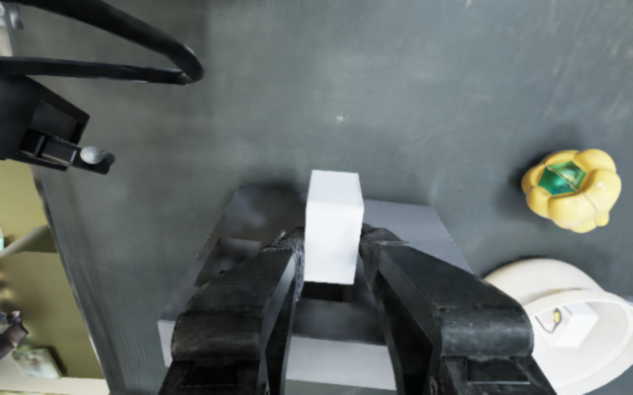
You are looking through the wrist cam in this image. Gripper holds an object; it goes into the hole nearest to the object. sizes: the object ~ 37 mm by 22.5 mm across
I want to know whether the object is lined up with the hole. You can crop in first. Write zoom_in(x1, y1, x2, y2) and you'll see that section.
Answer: zoom_in(240, 160, 440, 360)
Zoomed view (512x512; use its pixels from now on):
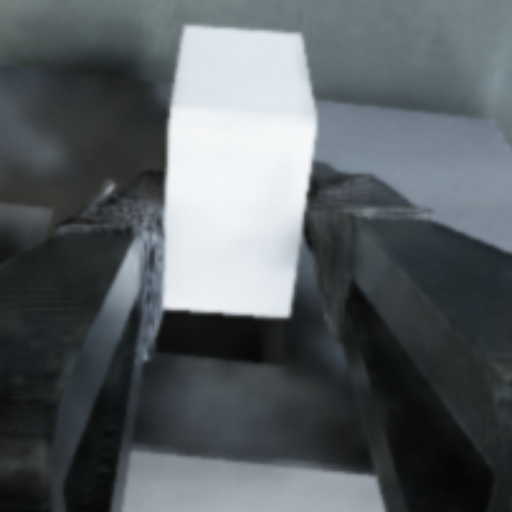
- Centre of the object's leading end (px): (226, 251)
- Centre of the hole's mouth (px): (221, 286)
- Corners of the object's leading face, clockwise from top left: (175, 193), (279, 201), (288, 323), (160, 313)
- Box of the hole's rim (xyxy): [152, 221, 287, 366]
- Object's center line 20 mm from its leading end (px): (234, 161)
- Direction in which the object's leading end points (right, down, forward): [-0.06, 0.89, 0.45]
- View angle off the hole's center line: 50°
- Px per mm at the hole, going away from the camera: 3.4
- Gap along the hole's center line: 9 mm
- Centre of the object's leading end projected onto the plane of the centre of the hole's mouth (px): (220, 286)
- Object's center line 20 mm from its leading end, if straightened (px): (240, 162)
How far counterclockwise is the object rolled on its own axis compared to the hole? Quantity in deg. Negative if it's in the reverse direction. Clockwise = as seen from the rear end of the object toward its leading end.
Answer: -1
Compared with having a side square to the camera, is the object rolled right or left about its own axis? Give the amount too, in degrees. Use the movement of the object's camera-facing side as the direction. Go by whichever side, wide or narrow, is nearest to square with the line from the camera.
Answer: Right, 2°
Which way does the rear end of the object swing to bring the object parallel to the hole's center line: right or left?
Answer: Right
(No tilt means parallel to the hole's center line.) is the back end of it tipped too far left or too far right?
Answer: left
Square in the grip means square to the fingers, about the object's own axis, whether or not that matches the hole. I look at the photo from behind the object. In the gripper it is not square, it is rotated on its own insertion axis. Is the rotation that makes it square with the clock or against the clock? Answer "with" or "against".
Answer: against
